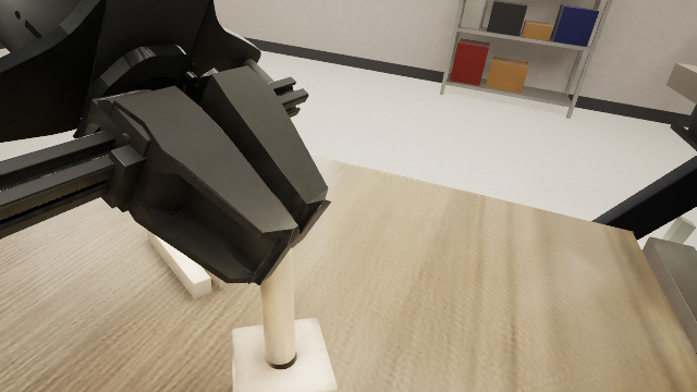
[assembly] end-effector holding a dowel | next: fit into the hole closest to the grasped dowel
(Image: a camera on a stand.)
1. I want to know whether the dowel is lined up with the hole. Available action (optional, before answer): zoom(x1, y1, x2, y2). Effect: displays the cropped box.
zoom(190, 242, 340, 392)
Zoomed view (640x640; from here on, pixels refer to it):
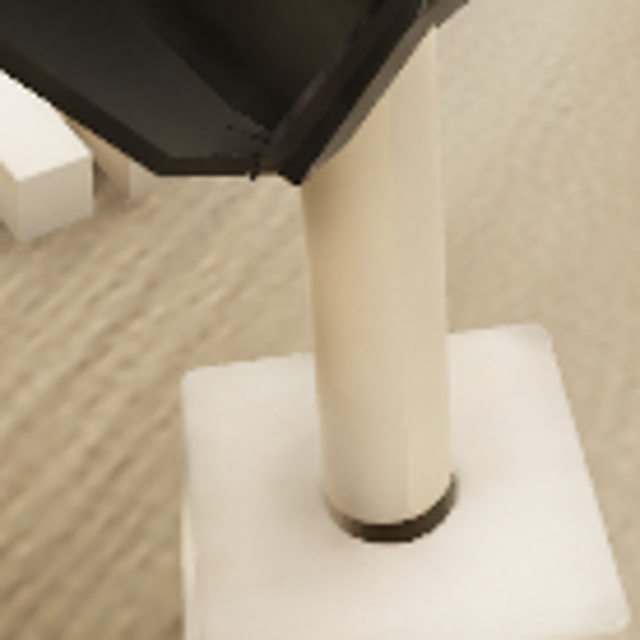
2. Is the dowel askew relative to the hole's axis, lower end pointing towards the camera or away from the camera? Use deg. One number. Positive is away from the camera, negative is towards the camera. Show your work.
Lower end at (388, 476)
30 mm back along its center line: (368, 141)
If it were straight, that would be at (406, 150)
The difference has a component of 8.9 px away from the camera
At about 9.76 px/mm, that's 8.9 / 9.76 = 0.9 mm
Its rear end leans asin(0.9 / 30) = 2° that way, so its lower end points towards the camera
=> -2
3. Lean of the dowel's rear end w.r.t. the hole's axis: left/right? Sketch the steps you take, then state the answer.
Lower end at (388, 476)
30 mm back along its center line: (368, 141)
If it were straight, that would be at (406, 150)
The difference has a component of 38.3 px left
At about 15.46 px/mm, that's 38.3 / 15.46 = 2.5 mm
Its rear end leans asin(2.5 / 30) = 5° that way, so its lower end points right
=> Left
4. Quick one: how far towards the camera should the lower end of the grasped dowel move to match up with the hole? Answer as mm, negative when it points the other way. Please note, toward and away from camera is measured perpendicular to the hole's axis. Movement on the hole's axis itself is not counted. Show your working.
Lower end at (388, 476), hole at (390, 487)
Gap along the axis ≈ 1.6 mm
Pushed straight in, it lands at (387, 492)
Its miss has a component of 4.6 px towards the camera
Scale that way ≈ 10.9 px/mm
Offset = 4.6 / 10.9 = 0.4 mm
=> -0.4
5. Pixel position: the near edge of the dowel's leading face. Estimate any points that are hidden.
(385, 527)
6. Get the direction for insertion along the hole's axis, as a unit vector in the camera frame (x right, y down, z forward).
[-0.11, 0.88, 0.47]
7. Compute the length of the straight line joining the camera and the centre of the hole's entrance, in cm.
14.8 cm
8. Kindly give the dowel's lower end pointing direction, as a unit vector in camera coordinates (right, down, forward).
[-0.03, 0.89, 0.45]
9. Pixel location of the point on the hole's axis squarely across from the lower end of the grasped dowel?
(391, 472)
